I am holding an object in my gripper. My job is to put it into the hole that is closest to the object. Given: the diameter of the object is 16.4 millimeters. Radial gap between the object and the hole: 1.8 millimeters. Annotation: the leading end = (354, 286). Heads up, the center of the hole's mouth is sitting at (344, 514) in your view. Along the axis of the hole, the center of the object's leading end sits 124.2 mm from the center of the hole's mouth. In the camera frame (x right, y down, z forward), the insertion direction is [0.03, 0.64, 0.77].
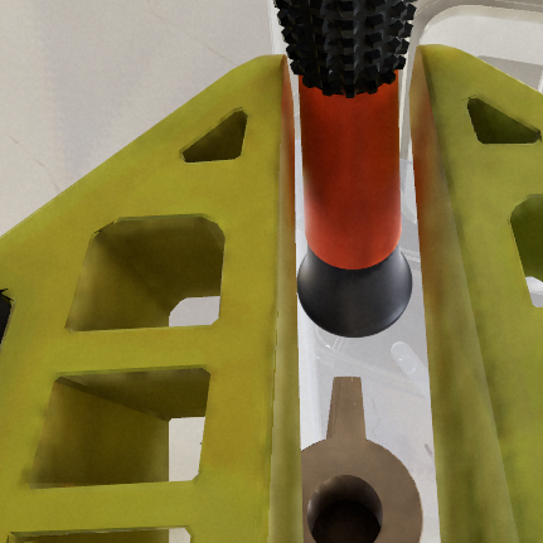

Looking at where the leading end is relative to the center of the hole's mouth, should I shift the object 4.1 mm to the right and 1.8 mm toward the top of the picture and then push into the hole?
Not yet. That move goes the wrong way. Swing the object's rear end 3° toward the top of the picture, pivoting on its leading end. Move the object 4.1 mm to the left and 1.8 mm toward the top of the picture. Then guide it straight in.

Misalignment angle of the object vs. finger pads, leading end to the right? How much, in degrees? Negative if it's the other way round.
0

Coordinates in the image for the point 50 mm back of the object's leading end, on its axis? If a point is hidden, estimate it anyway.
(347, 42)

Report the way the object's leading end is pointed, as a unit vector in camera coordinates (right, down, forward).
[0.03, 0.60, 0.80]

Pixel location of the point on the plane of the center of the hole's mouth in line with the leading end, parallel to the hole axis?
(360, 521)

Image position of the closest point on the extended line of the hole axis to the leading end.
(325, 275)
